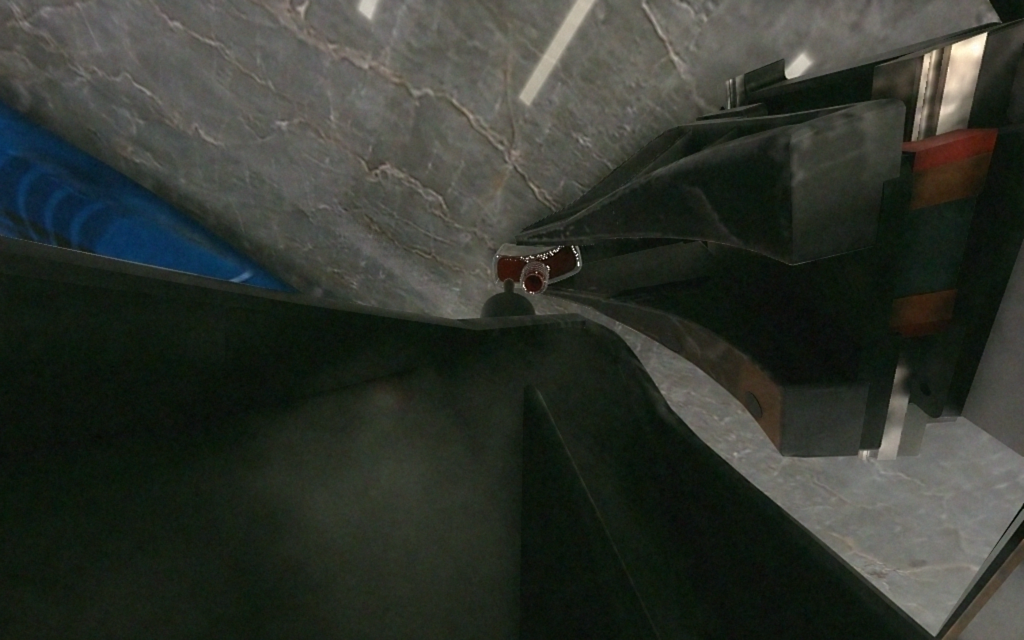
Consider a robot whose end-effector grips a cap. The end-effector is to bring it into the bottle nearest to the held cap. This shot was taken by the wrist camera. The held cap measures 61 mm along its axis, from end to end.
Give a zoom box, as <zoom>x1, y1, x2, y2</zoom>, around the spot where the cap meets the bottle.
<zoom>460, 190, 600, 330</zoom>
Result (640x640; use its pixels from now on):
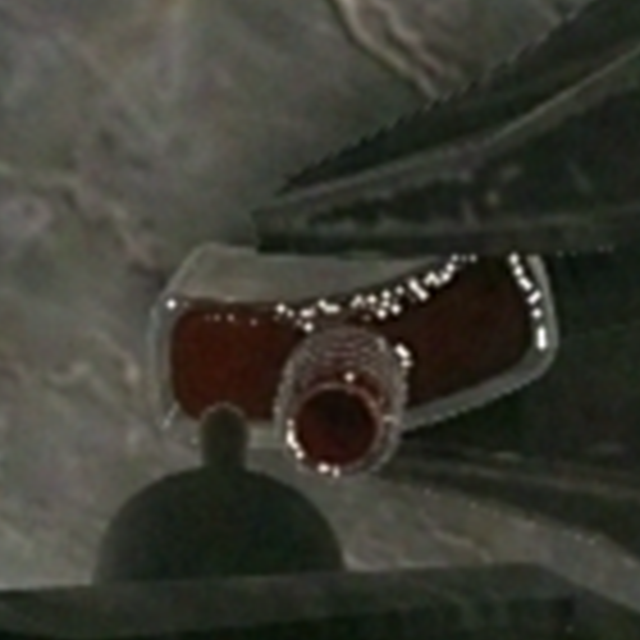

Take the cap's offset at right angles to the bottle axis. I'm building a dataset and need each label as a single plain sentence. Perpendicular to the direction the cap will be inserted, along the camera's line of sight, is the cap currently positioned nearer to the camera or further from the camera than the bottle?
It is positioned nearer to the camera.

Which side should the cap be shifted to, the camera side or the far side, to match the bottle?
The far side, 7.4 mm.
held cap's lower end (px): (223, 424)
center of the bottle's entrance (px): (335, 428)
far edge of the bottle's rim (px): (325, 464)
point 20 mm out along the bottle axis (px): (317, 522)
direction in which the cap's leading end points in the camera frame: [0.01, -0.48, 0.88]
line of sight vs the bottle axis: 22 degrees
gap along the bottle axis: 2.34 cm
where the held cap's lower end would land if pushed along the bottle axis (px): (259, 327)
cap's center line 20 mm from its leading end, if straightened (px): (180, 543)
